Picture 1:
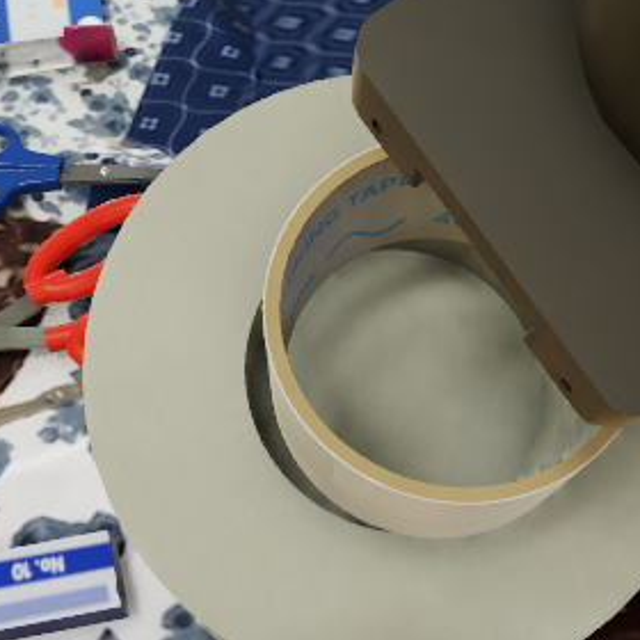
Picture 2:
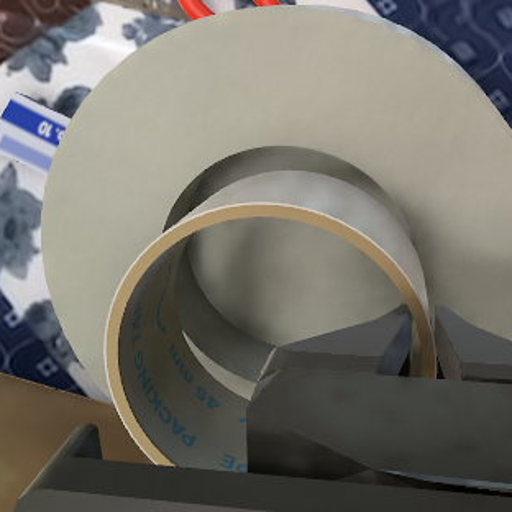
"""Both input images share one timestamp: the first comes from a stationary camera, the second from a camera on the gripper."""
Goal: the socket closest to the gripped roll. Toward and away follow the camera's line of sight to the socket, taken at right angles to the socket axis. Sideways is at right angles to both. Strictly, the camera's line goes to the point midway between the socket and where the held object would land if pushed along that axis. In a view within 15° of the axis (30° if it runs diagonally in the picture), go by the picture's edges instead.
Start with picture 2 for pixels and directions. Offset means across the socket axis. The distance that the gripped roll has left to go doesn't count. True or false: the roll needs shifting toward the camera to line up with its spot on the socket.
True
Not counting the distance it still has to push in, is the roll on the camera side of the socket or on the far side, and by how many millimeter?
On the far side, 4.3 mm.
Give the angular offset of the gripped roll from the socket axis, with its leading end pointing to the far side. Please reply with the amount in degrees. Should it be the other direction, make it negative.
5
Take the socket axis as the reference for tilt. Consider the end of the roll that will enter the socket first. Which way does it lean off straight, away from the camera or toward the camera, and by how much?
Away from the camera, 5°
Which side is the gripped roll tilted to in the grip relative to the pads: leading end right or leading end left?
left
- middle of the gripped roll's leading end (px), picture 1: (434, 377)
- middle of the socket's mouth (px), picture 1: (408, 371)
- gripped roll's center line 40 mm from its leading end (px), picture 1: (457, 319)
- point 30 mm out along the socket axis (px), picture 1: (424, 341)
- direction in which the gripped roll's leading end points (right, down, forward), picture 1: [-0.08, 0.21, 0.97]
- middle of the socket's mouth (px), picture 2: (287, 274)
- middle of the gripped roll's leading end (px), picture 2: (293, 300)
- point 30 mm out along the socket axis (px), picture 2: (267, 318)
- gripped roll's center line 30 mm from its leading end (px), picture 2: (277, 340)
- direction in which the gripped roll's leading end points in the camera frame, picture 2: [0.06, -0.21, 0.98]
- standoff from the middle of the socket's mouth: 6.4 mm
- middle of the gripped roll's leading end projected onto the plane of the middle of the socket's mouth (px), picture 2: (297, 291)
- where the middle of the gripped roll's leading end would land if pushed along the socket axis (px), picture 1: (430, 382)
